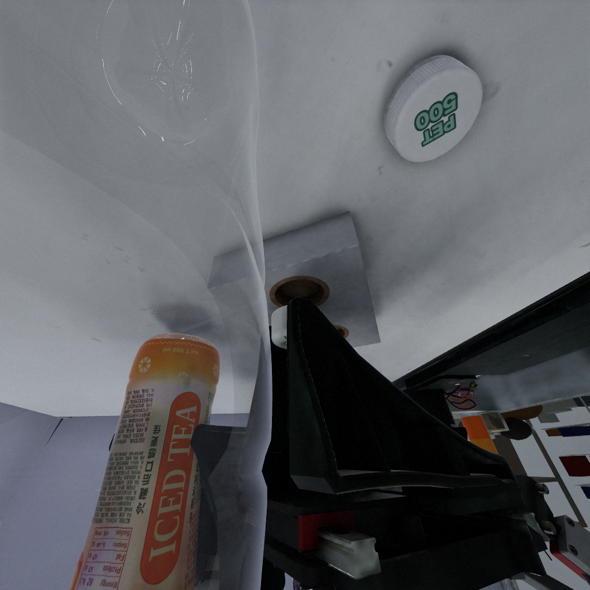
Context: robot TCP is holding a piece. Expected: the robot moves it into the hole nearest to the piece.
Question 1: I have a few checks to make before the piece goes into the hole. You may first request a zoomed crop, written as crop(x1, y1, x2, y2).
crop(250, 240, 350, 340)
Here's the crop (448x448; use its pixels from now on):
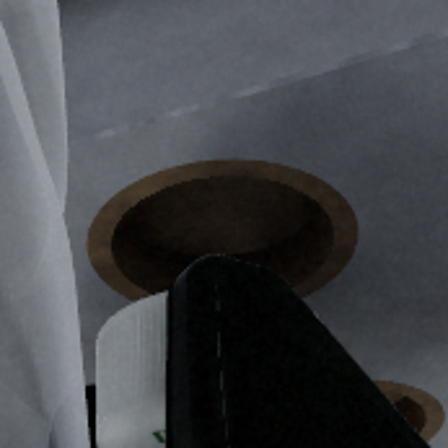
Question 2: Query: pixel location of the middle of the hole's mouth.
(222, 246)
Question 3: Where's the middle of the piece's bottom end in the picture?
(211, 344)
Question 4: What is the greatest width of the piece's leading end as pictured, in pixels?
230
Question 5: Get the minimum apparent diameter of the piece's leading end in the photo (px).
110
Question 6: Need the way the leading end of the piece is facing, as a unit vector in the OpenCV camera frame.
[-0.03, -0.83, 0.55]
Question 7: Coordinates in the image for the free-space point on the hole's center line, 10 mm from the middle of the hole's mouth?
(226, 306)
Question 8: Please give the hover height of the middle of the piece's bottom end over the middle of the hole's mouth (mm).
15.8
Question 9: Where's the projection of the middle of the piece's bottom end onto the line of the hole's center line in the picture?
(229, 343)
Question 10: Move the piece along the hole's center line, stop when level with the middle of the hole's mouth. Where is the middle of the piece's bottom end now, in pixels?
(206, 247)
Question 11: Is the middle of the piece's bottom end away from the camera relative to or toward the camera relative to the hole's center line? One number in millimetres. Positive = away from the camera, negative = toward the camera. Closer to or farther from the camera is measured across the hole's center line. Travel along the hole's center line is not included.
0.1
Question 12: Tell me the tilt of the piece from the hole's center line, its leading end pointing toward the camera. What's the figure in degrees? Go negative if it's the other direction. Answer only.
2
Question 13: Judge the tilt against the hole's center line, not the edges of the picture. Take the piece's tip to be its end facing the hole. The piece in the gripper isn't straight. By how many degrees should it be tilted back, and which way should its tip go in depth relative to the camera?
2°, tip away from the camera
